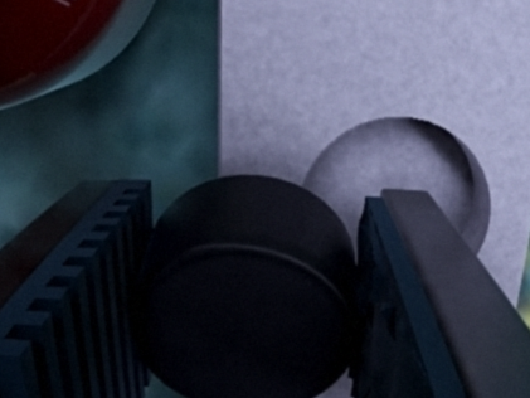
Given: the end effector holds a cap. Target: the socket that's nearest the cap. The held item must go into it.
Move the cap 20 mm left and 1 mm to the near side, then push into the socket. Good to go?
No. That move goes the wrong way. Tilt the cap's back end 3° right and 12° to the near side, pivoting on its leading end. Move the cap 20 mm right and 1 mm to the near side. Then slide it straight in.
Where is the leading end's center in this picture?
(251, 265)
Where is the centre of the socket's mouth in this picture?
(396, 215)
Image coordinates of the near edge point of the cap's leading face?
(226, 174)
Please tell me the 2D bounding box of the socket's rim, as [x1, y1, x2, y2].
[297, 116, 490, 304]
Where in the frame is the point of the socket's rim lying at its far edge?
(406, 303)
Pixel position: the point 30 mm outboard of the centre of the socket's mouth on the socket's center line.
(448, 320)
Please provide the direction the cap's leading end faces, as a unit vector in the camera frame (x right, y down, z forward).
[0.06, -0.62, 0.78]
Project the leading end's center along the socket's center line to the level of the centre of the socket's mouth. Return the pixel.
(253, 244)
